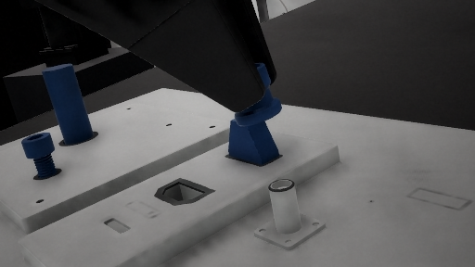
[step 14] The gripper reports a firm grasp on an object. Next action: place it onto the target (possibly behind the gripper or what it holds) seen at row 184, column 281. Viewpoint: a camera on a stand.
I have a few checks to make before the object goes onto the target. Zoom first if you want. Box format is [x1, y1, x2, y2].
[190, 90, 310, 210]
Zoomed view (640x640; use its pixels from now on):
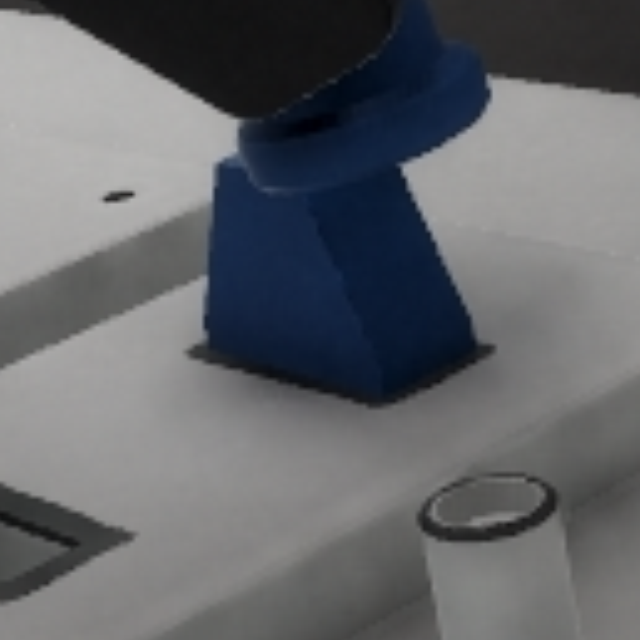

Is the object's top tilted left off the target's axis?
Yes

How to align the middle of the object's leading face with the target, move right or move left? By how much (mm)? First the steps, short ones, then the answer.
Bottom at [373, 142], target at [486, 502]
Gap along the axis ≈ 22.8 mm
Pushed straight on, it lands at [438, 497]
Its miss has a component of 46.4 px left
Scale that way ≈ 16.79 px/mm
Offset = 46.4 / 16.79 = 2.8 mm
So: Right, 2.8 mm

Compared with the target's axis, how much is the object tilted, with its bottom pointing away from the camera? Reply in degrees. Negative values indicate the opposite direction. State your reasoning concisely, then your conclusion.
If it were straight, the object would be seen about 73° from end-on
It's seen about 76° from end-on
Its top leans 76 - 73 = 3° away from the camera, so its bottom points towards the camera
So: -3

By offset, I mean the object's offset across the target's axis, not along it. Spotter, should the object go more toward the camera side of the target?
Yes

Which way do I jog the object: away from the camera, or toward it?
toward
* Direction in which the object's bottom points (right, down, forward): [0.35, 0.90, 0.26]
